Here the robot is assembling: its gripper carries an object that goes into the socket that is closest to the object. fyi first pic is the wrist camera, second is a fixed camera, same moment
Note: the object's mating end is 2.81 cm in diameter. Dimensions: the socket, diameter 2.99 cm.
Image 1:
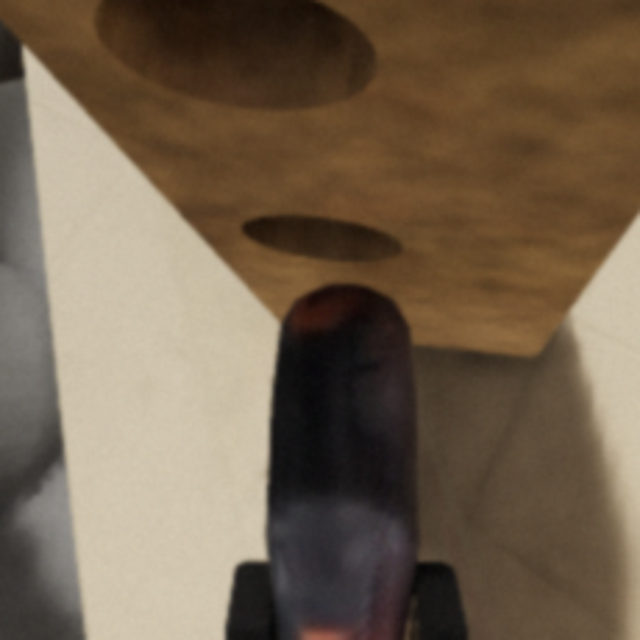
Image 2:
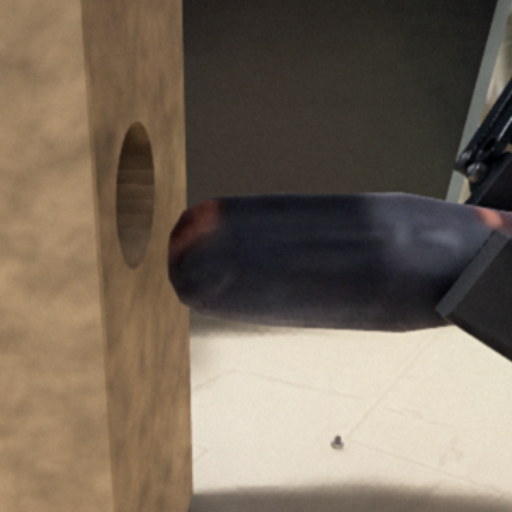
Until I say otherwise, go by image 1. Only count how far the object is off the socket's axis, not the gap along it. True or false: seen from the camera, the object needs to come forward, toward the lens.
True

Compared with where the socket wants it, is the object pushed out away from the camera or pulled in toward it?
Pushed out

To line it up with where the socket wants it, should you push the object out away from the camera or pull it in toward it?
Pull in

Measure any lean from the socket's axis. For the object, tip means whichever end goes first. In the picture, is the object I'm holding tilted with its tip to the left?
Yes

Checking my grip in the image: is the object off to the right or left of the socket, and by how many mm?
Right, 5.2 mm
